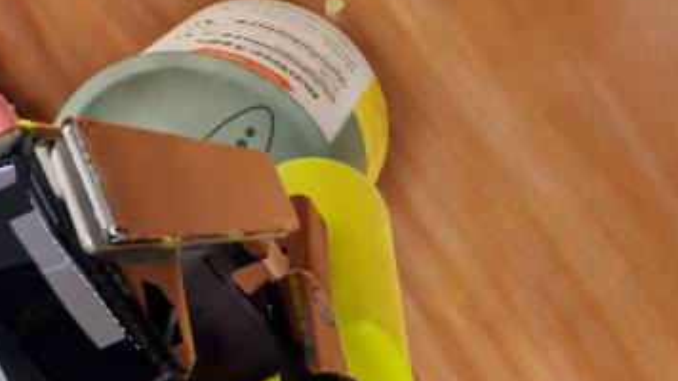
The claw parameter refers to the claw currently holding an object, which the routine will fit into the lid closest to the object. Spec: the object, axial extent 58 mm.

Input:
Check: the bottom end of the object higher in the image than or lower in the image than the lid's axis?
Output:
Higher
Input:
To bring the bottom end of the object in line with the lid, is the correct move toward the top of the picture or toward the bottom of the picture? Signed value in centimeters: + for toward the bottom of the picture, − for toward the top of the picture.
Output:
0.26
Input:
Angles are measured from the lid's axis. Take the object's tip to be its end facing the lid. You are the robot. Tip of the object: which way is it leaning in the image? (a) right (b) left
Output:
b
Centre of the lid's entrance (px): [192, 207]
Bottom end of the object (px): [313, 227]
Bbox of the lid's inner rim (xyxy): [56, 69, 331, 333]
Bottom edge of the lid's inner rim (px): [202, 333]
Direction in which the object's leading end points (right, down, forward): [-0.08, -0.42, 0.90]
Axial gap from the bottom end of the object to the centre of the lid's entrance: 1.18 cm
